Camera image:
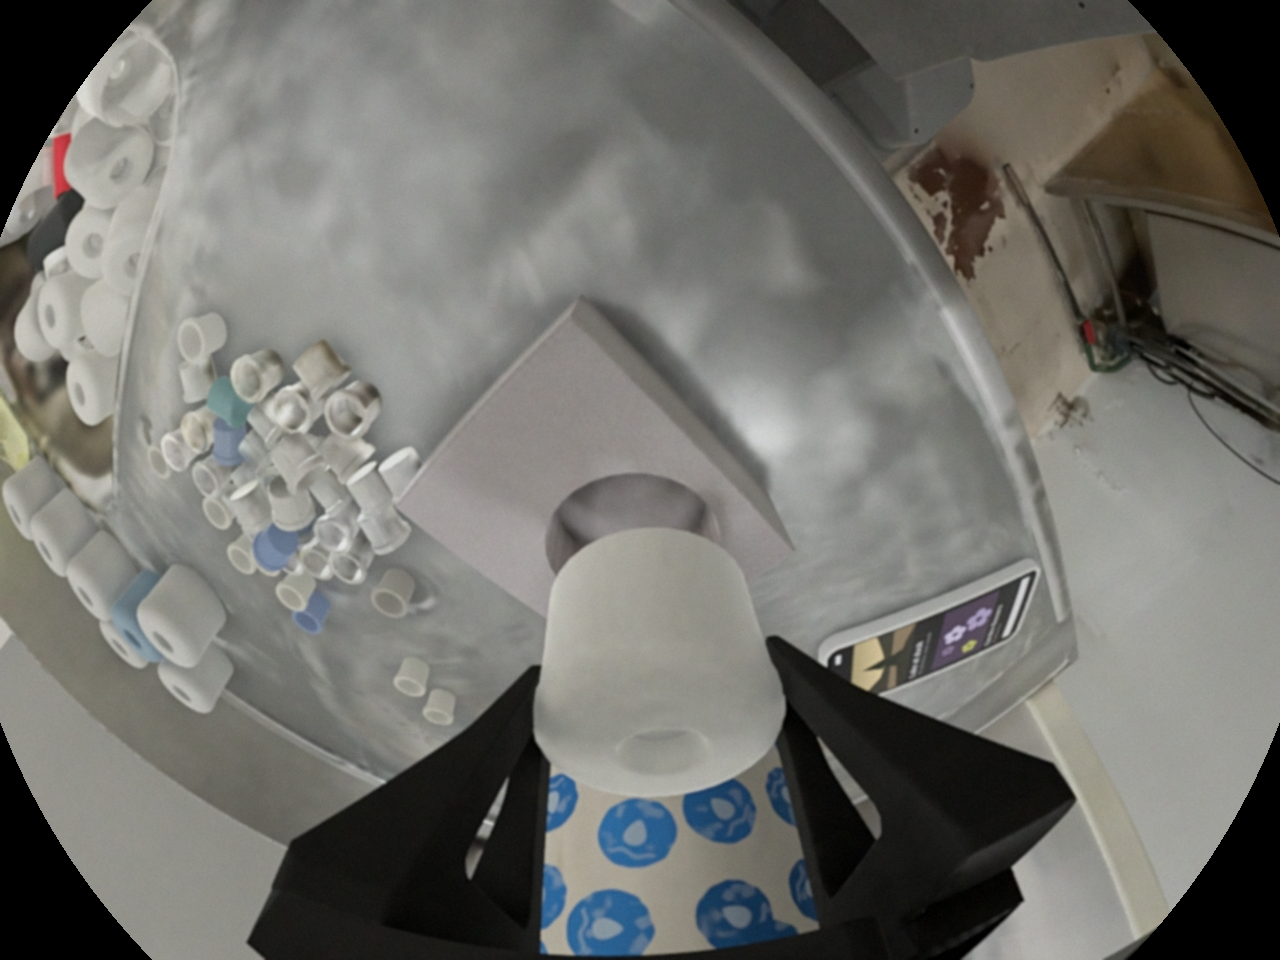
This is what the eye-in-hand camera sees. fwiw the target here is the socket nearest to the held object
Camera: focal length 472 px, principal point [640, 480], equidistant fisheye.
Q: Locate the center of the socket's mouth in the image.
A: [632, 549]
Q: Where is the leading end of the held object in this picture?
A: [649, 610]
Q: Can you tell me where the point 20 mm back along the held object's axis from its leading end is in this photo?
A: [654, 662]
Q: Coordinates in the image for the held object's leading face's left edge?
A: [551, 615]
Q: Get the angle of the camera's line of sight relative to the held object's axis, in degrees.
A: 42.9
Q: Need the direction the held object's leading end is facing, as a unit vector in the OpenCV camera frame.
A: [-0.04, -0.45, 0.89]
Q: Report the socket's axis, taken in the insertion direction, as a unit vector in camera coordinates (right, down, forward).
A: [-0.04, -0.51, 0.86]
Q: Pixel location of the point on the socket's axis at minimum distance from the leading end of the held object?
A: [635, 611]
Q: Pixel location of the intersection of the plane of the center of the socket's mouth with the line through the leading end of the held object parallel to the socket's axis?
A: [645, 548]
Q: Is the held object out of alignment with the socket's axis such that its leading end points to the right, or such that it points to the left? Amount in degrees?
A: 0.4 deg left
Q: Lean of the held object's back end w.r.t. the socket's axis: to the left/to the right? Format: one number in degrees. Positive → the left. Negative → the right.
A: -0.4
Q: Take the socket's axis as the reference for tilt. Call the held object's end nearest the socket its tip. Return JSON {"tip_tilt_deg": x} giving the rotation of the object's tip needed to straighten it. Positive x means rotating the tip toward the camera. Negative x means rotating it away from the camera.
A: {"tip_tilt_deg": 3.6}
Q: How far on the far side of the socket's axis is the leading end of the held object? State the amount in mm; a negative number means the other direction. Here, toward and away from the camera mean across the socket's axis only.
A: -0.1
